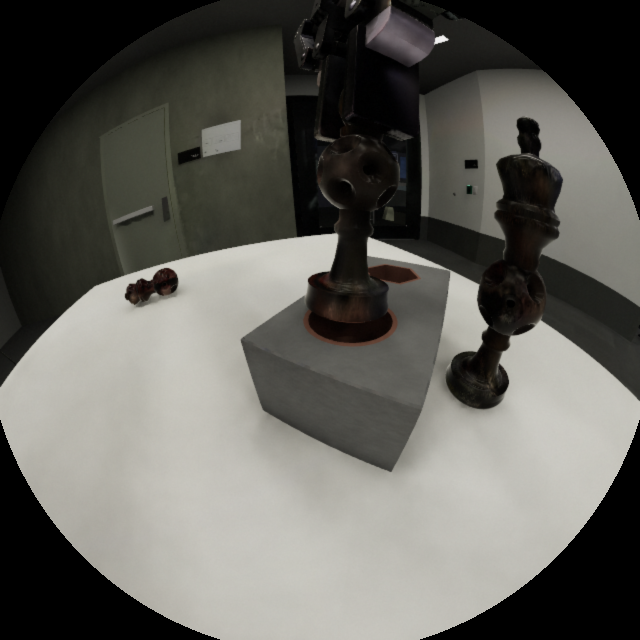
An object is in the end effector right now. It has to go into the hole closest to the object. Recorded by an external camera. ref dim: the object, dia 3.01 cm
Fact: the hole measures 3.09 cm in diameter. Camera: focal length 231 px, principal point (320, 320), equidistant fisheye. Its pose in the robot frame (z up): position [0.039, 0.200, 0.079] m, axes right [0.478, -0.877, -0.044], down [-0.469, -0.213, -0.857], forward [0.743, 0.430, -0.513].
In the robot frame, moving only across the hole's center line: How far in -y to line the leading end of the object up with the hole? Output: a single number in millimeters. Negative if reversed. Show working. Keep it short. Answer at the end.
Move right ≈ 1.7 mm, along [0.37, -0.93, 0.00]
Move away from the camera ≈ -1.9 mm, along [0.93, 0.37, 0.00]
y: 1.7 × -0.93 + -1.9 × 0.37 = -2.3 mm
So: 2.3

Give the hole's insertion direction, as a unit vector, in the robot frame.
[0.00, 0.00, -1.00]

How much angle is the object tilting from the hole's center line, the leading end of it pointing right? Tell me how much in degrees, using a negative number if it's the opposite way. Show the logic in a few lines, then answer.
Leading end at (346, 304)
50 mm back along its center line: (357, 162)
If it were straight, that would be at (344, 159)
The difference has a component of 13.4 px right
At about 3.23 px/mm, that's 13.4 / 3.23 = 4.1 mm
Its rear end leans asin(4.1 / 50) = 5° that way, so its leading end points left
So: -5

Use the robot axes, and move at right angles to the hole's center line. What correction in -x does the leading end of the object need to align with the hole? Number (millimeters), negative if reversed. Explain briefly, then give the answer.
Move right ≈ 1.7 mm, along [0.37, -0.93, 0.00]
Move away from the camera ≈ -1.9 mm, along [0.93, 0.37, 0.00]
x: 1.7 × 0.37 + -1.9 × 0.93 = -1.1 mm
So: 1.1

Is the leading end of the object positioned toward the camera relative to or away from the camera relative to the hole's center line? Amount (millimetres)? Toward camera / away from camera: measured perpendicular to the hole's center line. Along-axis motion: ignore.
Away, 1.9 mm

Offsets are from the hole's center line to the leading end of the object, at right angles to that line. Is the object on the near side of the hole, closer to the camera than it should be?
No

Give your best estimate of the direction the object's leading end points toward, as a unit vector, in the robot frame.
[-0.10, 0.05, -0.99]

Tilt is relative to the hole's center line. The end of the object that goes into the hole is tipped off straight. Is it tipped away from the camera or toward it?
toward
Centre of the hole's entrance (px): (350, 317)
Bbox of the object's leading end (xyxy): [304, 290, 387, 324]
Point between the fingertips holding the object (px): (361, 133)
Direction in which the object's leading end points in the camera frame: [-0.05, 0.89, 0.46]
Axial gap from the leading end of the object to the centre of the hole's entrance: 4.2 mm
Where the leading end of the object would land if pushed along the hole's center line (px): (346, 315)
